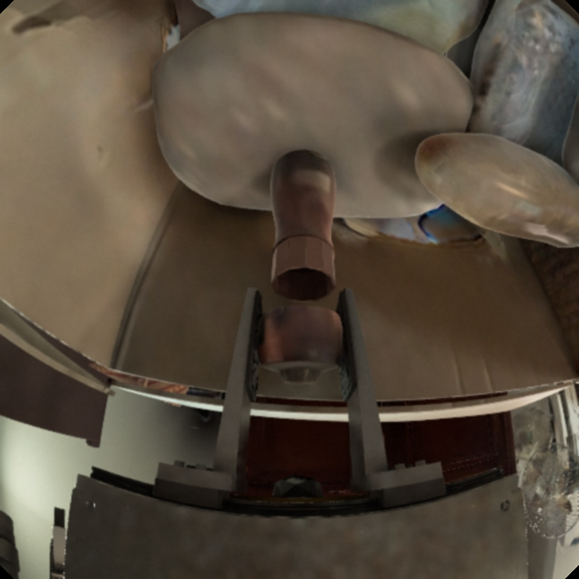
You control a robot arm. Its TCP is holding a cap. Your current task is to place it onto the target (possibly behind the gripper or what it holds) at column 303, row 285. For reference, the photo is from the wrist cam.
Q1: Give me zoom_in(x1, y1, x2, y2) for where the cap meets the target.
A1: zoom_in(240, 220, 420, 400)
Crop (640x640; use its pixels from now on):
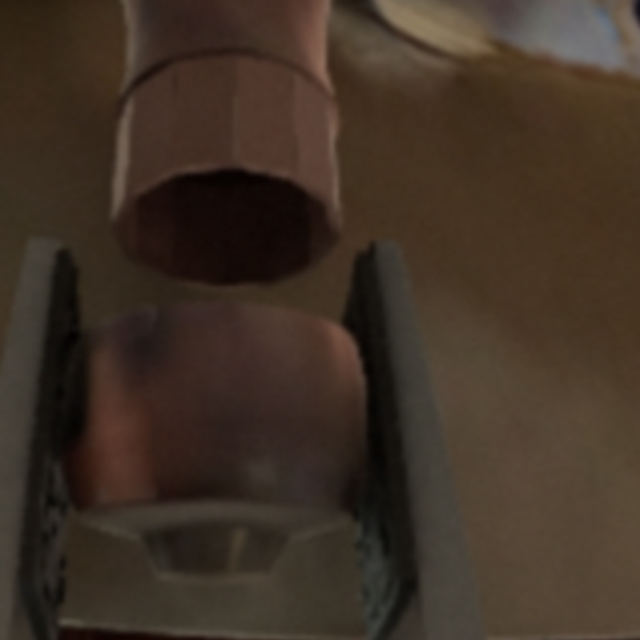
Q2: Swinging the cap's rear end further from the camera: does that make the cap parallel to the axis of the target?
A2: No
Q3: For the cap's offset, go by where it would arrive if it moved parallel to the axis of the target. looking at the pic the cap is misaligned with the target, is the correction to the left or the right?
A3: to the right
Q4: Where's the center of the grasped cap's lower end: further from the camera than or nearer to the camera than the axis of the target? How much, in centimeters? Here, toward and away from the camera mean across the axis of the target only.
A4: 0.19 cm nearer
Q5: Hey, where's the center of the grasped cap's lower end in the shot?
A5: [215, 354]
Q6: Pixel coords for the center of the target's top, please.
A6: [227, 232]
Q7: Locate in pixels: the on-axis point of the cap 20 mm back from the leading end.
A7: [214, 498]
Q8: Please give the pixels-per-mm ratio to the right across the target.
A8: 6.7
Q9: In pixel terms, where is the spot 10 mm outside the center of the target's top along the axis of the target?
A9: [227, 290]
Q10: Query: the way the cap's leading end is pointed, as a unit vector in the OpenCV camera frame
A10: [0.02, -0.90, 0.43]
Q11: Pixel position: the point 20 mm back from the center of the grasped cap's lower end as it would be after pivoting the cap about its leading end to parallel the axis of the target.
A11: [213, 492]
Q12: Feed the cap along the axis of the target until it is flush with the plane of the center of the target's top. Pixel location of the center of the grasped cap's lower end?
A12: [216, 225]
